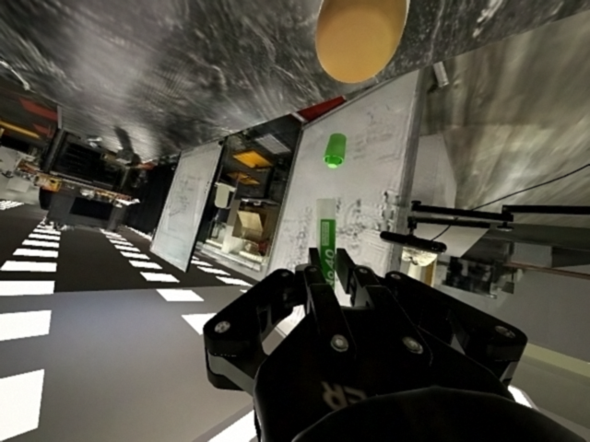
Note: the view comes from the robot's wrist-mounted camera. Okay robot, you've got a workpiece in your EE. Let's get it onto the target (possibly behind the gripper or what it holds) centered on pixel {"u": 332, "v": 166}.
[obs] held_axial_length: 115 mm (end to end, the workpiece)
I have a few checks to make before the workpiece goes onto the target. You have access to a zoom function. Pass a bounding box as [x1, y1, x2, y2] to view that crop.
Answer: [270, 140, 380, 250]
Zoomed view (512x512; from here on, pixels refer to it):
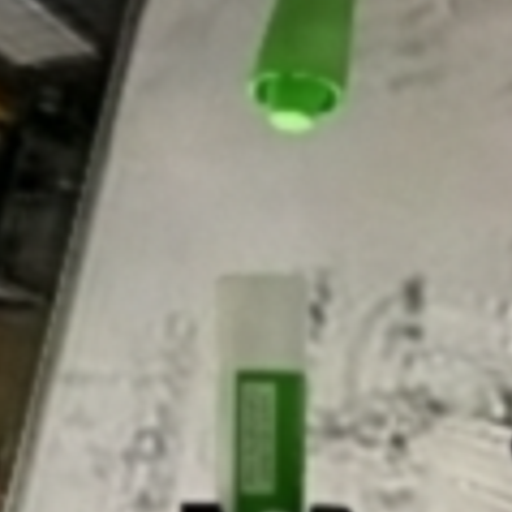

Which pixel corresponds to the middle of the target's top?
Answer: (290, 121)

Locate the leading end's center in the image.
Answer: (262, 280)

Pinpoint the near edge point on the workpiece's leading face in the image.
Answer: (264, 271)

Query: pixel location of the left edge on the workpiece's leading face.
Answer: (214, 279)

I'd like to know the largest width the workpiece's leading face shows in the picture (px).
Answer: 95 px

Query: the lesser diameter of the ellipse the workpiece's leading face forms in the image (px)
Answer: 16 px

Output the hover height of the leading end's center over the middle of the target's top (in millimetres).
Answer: 31.9 mm

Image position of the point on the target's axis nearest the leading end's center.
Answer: (258, 275)

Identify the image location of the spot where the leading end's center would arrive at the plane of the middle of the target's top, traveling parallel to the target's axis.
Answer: (293, 127)

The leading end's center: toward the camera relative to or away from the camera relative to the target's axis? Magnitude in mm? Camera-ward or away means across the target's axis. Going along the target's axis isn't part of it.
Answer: Away, 2.4 mm

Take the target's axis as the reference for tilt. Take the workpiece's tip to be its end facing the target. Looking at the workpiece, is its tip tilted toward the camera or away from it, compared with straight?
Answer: toward

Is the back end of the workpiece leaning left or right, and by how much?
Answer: Right, 11°
